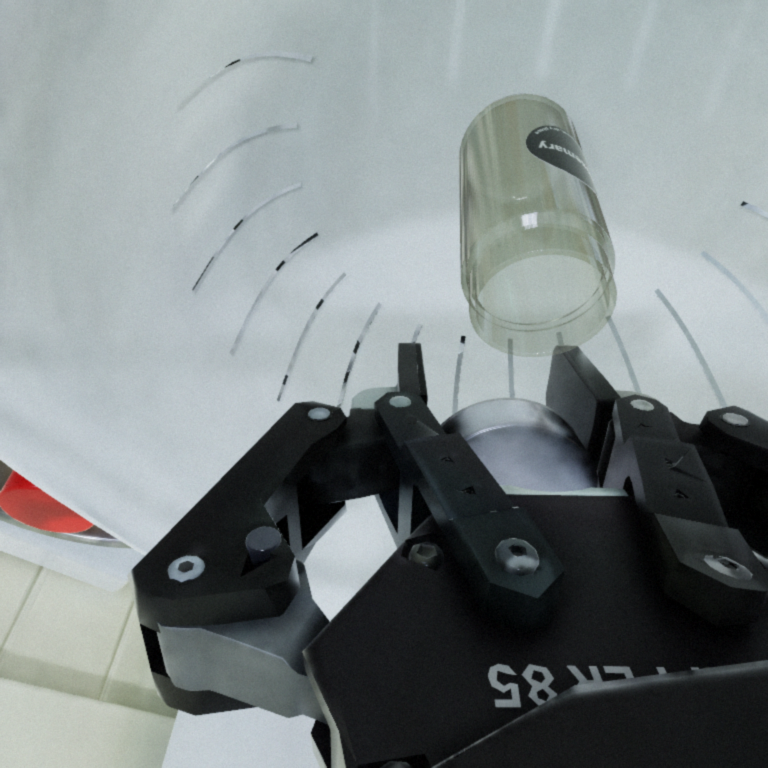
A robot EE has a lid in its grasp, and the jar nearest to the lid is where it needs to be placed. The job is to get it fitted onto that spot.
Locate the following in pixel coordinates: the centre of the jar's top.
(541, 309)
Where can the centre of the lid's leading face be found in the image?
(499, 470)
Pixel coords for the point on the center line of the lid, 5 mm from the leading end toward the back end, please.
(503, 480)
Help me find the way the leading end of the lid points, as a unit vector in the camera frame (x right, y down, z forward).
[-0.01, -0.41, 0.91]
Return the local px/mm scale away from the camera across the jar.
2.7
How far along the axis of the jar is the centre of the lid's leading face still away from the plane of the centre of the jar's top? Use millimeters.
34 mm
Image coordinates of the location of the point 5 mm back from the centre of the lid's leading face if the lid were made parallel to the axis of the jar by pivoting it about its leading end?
(500, 486)
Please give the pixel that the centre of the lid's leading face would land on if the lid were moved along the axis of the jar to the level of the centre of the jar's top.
(493, 377)
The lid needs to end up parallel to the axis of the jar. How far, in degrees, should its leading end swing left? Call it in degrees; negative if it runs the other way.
-11
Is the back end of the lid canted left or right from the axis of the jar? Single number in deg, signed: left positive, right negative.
-11
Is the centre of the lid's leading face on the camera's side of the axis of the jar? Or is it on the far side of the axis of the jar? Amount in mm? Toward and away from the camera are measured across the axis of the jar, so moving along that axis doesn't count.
Far side, 26 mm
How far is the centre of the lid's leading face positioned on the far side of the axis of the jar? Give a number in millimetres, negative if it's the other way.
26
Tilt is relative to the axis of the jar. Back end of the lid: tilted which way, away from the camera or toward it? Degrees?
Toward the camera, 24°
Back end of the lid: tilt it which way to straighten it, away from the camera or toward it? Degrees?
Away from the camera, 24°
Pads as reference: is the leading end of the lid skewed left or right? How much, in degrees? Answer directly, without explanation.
Left, 1 degree
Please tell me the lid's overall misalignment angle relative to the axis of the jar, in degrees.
26 degrees
